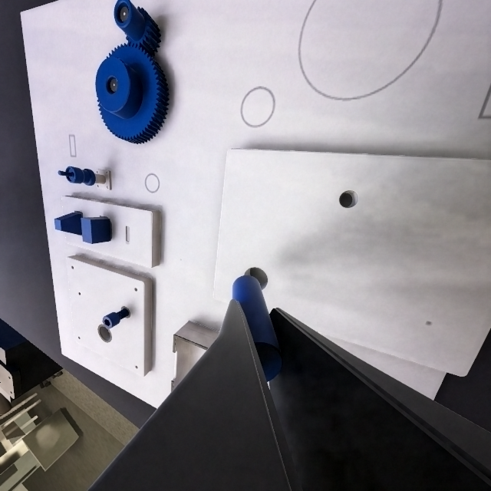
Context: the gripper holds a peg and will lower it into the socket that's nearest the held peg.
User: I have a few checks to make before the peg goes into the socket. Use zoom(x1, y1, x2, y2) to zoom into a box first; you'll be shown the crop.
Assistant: zoom(190, 220, 350, 380)
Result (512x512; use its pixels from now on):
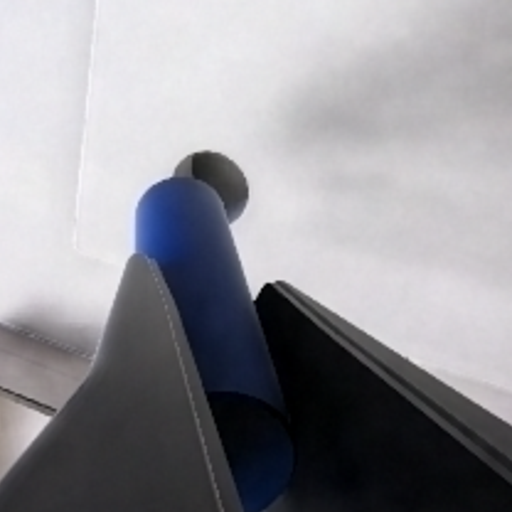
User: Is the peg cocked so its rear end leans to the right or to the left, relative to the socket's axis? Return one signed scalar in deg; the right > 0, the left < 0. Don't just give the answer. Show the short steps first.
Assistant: Leading end at (179,217)
30 mm back along its center line: (196,331)
If it were straight, that would be at (103,309)
The difference has a component of 87.5 px to the right
At about 7.53 px/mm, that's 87.5 / 7.53 = 11.6 mm
Its rear end leans asin(11.6 / 30) = 23° that way, so its leading end points to the left
=> 23
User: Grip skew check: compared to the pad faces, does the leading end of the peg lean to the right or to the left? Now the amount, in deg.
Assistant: 0°
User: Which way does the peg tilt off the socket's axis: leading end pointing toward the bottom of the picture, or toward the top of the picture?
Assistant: Up
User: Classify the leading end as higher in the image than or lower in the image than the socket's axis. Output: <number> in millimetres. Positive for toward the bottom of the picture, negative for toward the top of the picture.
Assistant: -3.3
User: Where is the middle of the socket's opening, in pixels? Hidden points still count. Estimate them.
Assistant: (209,189)
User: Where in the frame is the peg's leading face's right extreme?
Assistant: (224,214)
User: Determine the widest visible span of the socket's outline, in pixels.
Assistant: 80 px
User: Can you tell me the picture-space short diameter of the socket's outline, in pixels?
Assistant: 71 px
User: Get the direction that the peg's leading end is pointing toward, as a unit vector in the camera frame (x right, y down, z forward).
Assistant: [-0.07, -0.25, 0.97]
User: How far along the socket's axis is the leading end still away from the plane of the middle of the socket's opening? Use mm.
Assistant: 22.4 mm
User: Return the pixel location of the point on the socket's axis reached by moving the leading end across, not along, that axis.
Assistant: (174,234)
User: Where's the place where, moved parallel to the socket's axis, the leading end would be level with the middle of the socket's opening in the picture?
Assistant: (213,175)
